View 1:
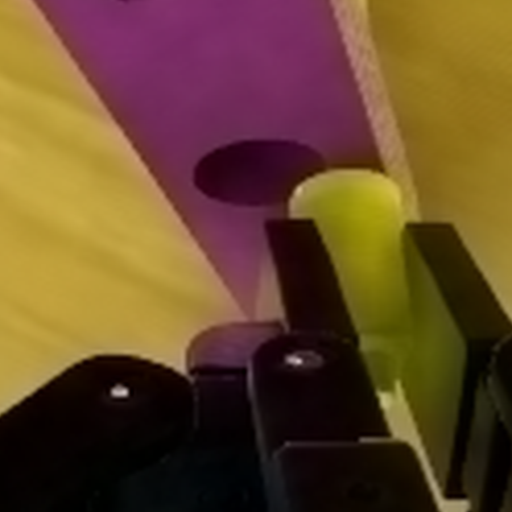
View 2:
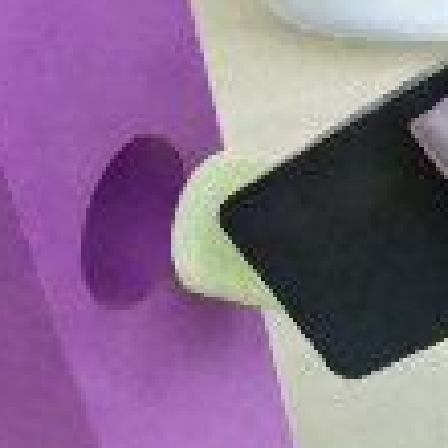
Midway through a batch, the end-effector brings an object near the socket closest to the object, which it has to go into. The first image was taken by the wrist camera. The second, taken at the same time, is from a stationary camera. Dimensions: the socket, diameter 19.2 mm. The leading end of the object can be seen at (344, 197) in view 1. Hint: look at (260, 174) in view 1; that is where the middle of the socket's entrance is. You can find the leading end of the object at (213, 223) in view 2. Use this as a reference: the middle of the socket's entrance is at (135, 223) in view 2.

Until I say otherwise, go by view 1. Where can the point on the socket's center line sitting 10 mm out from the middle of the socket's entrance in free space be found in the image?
(264, 237)

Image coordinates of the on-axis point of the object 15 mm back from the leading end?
(352, 290)

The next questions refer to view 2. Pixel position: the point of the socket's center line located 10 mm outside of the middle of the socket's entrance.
(226, 241)

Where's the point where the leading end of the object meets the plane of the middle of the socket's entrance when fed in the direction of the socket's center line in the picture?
(202, 221)

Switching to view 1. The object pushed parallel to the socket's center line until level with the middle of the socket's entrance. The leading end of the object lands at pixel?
(343, 190)

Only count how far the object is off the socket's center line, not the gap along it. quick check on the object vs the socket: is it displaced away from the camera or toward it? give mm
away from the camera, 6.8 mm

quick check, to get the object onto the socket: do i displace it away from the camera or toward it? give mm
toward the camera, 6.8 mm

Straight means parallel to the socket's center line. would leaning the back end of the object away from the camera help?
yes

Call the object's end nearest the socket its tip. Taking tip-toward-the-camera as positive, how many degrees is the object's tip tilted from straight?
-3 degrees

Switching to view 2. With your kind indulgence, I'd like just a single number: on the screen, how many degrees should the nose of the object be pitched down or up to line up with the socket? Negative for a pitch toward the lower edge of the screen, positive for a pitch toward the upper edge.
+2°

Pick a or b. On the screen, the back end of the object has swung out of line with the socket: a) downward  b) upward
b
